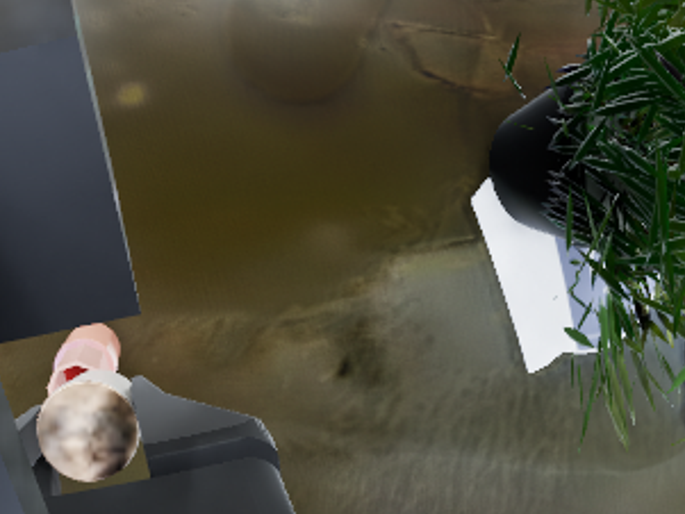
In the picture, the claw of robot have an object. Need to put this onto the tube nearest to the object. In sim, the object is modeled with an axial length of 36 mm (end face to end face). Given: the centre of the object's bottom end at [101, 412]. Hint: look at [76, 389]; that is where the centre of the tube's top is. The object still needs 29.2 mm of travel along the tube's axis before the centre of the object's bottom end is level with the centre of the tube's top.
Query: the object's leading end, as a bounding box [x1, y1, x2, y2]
[58, 369, 143, 453]

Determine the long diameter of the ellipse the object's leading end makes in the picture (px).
86

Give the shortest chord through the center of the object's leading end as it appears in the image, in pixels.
83

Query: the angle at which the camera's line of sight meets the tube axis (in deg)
15.5

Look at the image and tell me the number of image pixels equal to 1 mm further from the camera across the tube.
2.8

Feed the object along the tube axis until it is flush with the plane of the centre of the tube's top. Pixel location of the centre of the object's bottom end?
[106, 388]

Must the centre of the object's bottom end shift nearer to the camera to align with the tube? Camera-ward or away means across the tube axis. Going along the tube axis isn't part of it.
no

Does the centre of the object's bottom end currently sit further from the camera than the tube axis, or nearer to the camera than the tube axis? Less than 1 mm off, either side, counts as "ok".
nearer

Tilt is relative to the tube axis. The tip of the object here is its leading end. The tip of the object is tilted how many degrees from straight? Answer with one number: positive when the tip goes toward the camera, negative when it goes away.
-7.6°

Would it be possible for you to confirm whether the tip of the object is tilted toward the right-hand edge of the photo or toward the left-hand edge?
It is tilted toward the right-hand edge.

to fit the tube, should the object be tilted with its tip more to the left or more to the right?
left

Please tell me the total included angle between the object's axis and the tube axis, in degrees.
8.8
